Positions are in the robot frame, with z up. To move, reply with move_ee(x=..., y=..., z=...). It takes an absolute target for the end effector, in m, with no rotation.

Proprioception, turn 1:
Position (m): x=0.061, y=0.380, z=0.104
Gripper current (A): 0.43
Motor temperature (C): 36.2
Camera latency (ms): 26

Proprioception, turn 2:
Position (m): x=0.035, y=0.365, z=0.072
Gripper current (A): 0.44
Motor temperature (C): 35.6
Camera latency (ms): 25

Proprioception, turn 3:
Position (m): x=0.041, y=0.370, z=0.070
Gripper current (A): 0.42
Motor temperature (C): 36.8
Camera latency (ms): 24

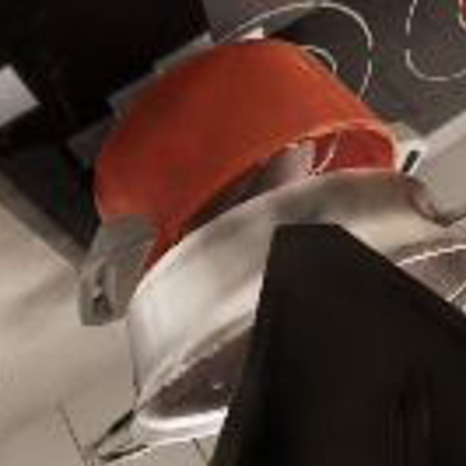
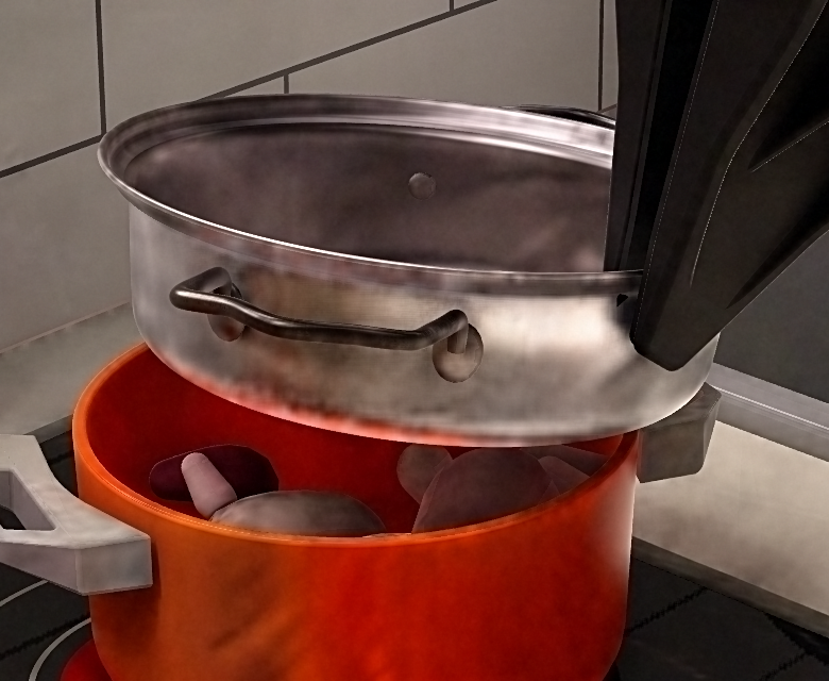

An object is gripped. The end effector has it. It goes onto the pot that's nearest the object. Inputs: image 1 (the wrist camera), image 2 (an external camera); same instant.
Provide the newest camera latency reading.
24 ms
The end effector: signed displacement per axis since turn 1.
x=-0.020, y=-0.010, z=-0.034
